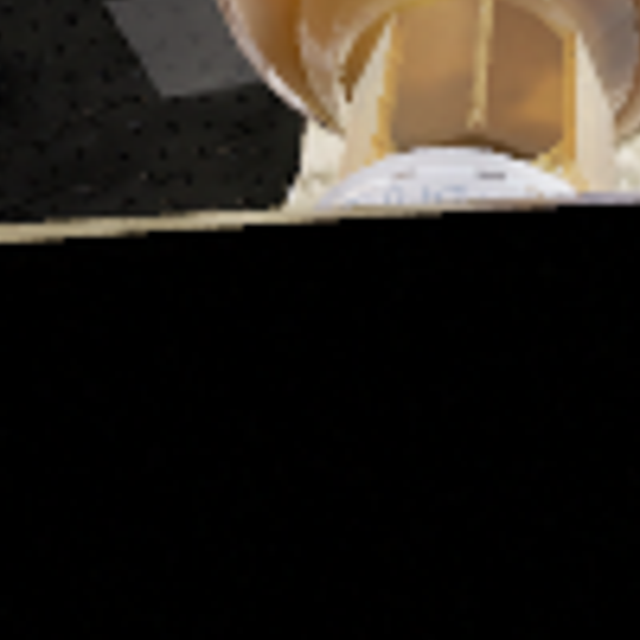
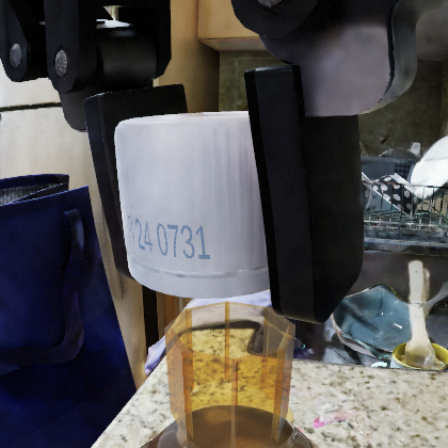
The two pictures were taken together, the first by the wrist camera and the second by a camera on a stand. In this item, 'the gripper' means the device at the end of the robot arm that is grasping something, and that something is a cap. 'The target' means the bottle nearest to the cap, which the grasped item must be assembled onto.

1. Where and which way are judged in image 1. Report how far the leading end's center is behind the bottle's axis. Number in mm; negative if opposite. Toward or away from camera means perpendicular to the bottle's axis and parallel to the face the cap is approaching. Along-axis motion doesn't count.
-5

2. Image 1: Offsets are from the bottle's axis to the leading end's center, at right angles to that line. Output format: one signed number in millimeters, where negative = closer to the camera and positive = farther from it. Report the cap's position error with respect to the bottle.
-5

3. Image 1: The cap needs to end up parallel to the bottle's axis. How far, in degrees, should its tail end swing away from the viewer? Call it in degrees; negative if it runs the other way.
4

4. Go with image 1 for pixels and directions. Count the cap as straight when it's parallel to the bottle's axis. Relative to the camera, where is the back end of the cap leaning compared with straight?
Toward the camera

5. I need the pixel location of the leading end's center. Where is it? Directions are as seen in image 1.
(457, 311)

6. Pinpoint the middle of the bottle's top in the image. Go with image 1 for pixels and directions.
(470, 240)

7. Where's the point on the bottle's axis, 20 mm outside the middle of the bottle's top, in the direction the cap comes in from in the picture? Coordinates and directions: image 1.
(455, 392)

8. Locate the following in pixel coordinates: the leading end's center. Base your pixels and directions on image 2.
(216, 258)

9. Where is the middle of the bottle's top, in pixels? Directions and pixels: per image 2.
(230, 327)

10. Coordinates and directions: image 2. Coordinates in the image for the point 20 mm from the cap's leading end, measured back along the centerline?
(211, 143)

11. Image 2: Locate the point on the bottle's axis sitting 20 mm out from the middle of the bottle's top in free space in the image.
(232, 228)

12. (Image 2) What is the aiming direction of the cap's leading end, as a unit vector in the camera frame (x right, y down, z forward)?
[0.03, 0.96, 0.28]

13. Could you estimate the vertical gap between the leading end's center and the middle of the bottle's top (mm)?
16 mm

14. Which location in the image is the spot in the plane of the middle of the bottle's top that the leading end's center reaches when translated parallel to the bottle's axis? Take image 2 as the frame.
(216, 336)

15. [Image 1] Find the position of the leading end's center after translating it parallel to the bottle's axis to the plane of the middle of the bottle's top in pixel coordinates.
(468, 197)
